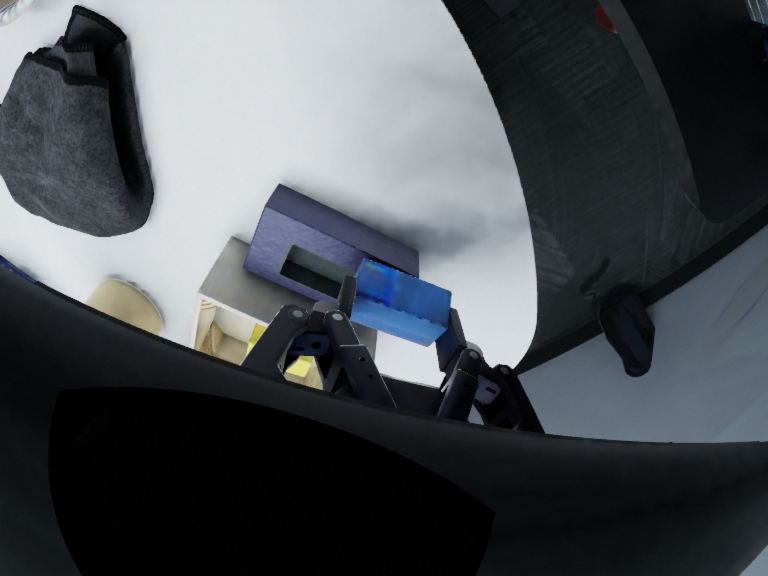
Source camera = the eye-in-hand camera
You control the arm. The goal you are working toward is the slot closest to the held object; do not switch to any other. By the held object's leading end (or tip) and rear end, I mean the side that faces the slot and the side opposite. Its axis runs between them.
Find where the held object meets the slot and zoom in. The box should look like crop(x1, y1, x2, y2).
crop(190, 100, 550, 460)
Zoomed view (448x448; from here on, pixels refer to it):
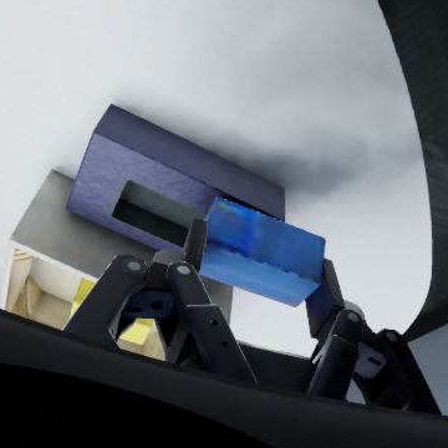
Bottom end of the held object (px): (262, 232)
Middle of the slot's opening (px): (169, 221)
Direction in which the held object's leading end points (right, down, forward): [0.19, -0.78, 0.60]
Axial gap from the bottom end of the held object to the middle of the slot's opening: 8.0 mm
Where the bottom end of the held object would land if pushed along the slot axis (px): (263, 222)

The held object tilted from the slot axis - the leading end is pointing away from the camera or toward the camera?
Toward

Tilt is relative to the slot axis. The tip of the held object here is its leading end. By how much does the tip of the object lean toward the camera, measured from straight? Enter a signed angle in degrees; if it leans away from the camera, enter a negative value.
9.4°

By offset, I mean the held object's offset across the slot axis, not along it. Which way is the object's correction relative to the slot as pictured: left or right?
Left

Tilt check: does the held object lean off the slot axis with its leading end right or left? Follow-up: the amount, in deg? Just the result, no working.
Right, 6.1°

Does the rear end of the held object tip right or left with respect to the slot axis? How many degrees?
Left, 6.1°

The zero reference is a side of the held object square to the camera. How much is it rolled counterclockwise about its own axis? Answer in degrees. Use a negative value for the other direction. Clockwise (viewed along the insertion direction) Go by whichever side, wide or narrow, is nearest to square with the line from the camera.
-14.6

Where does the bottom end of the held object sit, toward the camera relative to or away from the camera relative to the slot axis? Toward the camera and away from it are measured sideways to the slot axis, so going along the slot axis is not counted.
Toward

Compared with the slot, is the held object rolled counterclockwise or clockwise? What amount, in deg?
Counterclockwise, 9.3°

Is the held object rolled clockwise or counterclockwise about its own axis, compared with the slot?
Counterclockwise
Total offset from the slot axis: 50.1 mm
